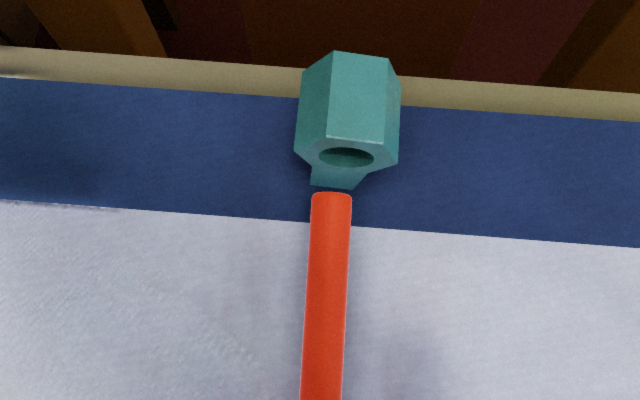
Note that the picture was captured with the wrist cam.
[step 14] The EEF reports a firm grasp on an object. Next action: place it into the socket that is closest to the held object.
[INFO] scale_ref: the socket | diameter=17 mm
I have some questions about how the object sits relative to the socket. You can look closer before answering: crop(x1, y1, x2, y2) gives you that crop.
crop(180, 80, 470, 370)
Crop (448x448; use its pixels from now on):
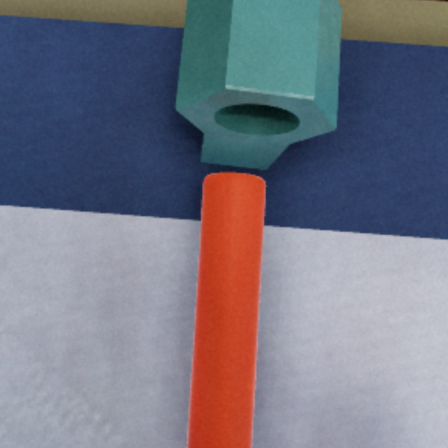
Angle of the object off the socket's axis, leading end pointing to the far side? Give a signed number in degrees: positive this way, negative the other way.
-5
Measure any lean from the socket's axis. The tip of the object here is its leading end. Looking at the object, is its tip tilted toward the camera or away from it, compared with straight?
toward
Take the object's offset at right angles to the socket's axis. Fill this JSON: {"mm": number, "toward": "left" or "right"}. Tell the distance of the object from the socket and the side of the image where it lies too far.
{"mm": 3, "toward": "left"}
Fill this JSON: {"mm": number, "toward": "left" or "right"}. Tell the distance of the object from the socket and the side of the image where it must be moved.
{"mm": 3, "toward": "right"}
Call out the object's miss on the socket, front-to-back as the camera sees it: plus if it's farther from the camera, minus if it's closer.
+5 mm
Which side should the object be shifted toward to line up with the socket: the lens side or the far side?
the lens side
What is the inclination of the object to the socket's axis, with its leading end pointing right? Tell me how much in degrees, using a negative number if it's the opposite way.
-1
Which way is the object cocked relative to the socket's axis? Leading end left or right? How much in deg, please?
1 degree left
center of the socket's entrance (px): (256, 120)
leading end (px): (234, 177)
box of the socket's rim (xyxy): [213, 103, 299, 135]
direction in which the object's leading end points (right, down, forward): [0.06, -0.98, 0.17]
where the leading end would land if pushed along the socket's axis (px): (239, 128)
